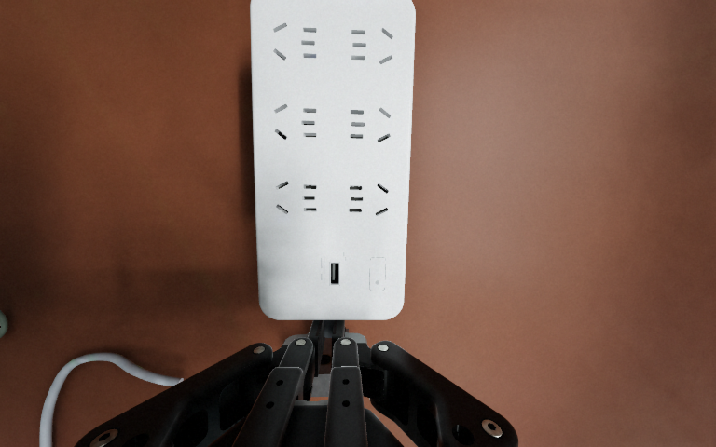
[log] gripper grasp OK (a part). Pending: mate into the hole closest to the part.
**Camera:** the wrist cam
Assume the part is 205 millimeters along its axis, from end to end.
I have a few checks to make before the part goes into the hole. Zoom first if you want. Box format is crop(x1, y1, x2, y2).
crop(280, 270, 400, 390)
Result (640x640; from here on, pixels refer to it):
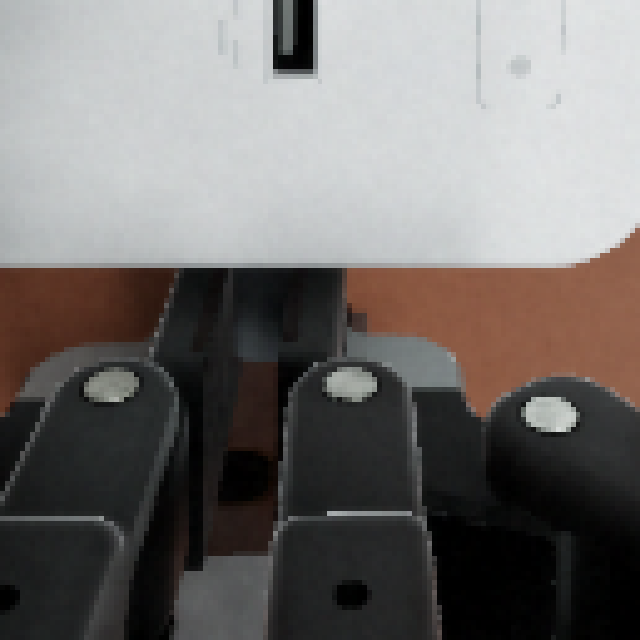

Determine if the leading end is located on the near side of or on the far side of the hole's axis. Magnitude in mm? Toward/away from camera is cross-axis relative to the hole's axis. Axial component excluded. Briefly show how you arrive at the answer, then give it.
Leading end at (267,344), hole at (230,476)
Gap along the axis ≈ 21.3 mm
Pushed straight in, it lands at (263,499)
Its miss has a component of 25.6 px to the near side
Scale that way ≈ 5.61 px/mm
Offset = 25.6 / 5.61 = 4.6 mm
Answer: near side, 4.6 mm

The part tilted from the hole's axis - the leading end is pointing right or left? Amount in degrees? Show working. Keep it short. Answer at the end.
Leading end at (267,344)
30 mm back along its center line: (268,118)
If it were straight, that would be at (272,117)
The difference has a component of 4.1 px left
At about 8.08 px/mm, that's 4.1 / 8.08 = 0.5 mm
Its tail end leans asin(0.5 / 30) = 1° that way, so its leading end points right
Answer: right, 1°

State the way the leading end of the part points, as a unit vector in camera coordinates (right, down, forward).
[-0.02, 0.99, 0.11]
